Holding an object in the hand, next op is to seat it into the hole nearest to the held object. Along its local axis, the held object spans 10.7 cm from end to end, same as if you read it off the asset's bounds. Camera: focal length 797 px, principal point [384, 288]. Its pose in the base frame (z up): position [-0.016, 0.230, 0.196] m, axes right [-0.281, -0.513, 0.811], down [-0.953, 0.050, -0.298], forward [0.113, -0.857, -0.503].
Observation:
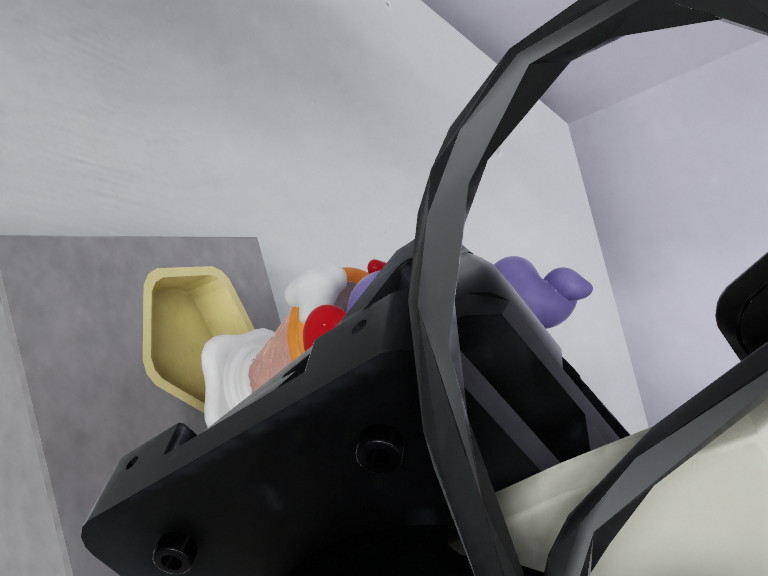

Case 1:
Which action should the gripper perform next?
Swing the object's rear end 5° toward the bottom of the picture and 4° away from the viewer, pivoting on its leading end. Move the object 21.3 mm toward the top of the picture and 3.0 mm toward the viewer. Then push it straight in.
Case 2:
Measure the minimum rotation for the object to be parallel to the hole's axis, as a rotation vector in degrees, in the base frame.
[5, -5, 0]
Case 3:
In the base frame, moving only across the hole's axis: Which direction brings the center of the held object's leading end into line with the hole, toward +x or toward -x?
+x
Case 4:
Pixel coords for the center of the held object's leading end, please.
[253, 394]
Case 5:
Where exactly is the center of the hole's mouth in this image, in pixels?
[203, 337]
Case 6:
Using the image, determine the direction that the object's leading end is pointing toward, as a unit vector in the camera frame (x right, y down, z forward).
[-0.74, 0.38, 0.56]
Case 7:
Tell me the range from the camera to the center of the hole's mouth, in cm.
24.8 cm
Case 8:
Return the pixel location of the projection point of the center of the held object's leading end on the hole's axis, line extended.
[224, 329]
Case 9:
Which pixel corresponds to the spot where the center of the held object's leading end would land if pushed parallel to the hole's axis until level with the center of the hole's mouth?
[232, 401]
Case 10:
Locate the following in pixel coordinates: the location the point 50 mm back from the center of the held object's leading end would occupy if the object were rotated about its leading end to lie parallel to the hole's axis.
[390, 351]
